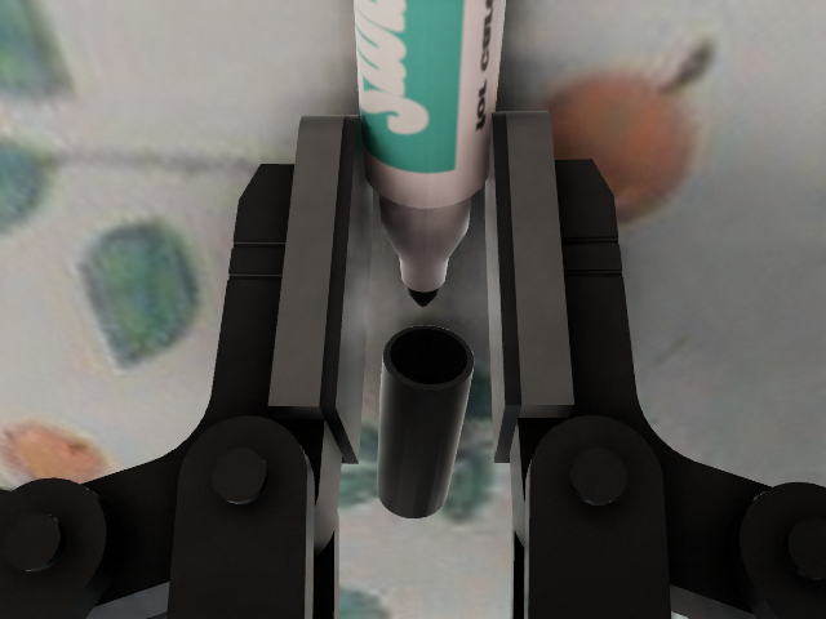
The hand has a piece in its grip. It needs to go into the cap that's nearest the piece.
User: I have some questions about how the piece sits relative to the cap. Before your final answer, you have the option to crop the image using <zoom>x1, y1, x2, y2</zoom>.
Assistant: <zoom>240, 60, 650, 470</zoom>
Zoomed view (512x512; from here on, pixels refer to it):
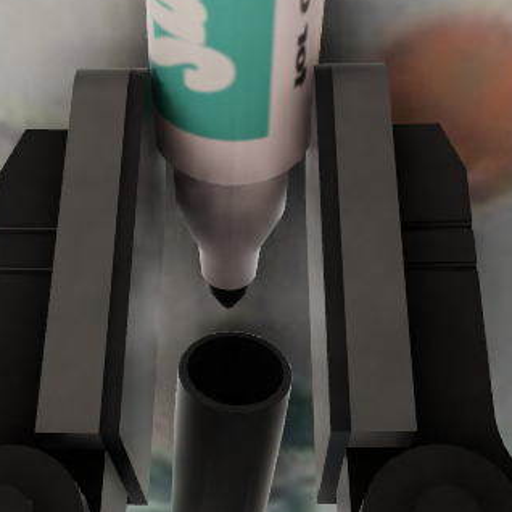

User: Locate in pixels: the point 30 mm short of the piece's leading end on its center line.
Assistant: [232, 104]

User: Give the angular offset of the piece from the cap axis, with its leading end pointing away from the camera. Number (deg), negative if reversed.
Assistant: 8

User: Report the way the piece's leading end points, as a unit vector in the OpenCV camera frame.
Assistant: [-0.01, 0.65, 0.76]

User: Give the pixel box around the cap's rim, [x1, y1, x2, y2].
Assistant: [187, 336, 283, 405]

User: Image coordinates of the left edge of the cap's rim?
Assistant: [187, 363]

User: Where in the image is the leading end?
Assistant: [228, 303]

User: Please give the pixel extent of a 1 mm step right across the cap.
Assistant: 7.5

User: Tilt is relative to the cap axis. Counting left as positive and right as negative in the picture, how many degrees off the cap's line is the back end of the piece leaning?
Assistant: 3°

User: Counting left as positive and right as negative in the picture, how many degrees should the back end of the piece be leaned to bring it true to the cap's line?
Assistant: -3°

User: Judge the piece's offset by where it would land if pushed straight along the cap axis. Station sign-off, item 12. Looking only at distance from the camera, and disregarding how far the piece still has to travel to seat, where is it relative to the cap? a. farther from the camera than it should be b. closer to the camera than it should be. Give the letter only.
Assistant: b

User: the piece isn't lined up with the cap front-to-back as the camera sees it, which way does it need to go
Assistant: back, away from the camera

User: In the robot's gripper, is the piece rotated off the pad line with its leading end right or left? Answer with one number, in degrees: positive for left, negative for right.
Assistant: 2

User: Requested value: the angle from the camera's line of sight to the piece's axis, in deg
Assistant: 41 degrees

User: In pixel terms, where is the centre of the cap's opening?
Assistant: [235, 369]

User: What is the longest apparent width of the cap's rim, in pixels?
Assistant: 96 px

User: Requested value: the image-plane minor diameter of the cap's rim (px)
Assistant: 68 px

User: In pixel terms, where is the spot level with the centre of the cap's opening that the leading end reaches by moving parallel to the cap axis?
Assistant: [219, 382]

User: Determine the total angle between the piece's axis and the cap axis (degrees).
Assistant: 8 degrees
